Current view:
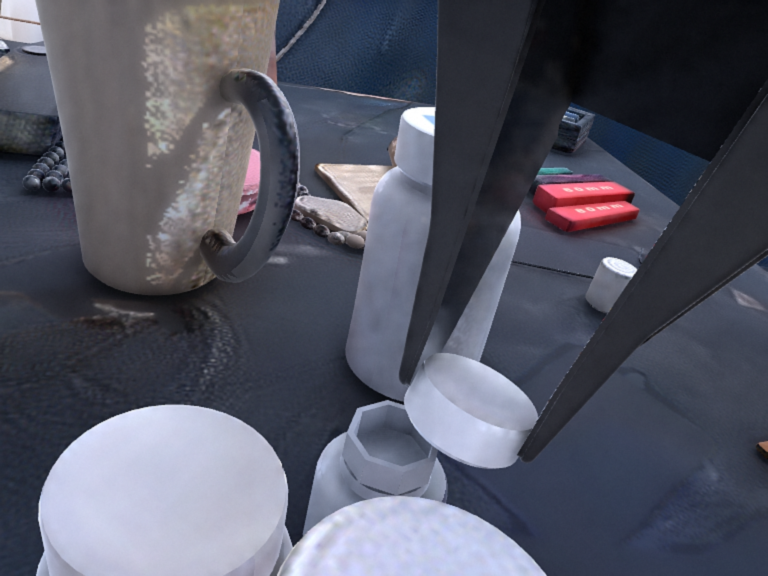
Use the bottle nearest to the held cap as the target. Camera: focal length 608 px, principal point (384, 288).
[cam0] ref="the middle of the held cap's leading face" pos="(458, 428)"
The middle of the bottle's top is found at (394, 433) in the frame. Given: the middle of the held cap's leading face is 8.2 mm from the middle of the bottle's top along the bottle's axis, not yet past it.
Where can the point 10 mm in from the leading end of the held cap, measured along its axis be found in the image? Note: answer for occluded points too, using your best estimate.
(479, 391)
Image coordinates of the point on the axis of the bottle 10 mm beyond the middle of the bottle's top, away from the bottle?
(404, 400)
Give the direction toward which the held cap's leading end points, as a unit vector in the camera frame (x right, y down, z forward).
[-0.39, 0.86, 0.33]
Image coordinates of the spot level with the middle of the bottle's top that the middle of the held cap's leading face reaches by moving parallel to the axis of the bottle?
(449, 455)
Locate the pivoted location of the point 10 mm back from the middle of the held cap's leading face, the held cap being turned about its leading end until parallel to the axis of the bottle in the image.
(470, 393)
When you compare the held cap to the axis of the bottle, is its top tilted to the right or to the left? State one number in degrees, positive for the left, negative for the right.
-10
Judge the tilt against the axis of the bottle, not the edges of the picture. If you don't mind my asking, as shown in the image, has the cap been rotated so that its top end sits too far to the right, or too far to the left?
Its top end sits 10° too far to the right.
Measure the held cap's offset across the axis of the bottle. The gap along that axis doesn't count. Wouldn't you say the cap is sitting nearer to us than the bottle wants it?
Yes
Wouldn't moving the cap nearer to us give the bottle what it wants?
No
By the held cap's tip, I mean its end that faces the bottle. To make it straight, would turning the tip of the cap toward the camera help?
No
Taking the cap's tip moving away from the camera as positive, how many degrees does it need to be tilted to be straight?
12°
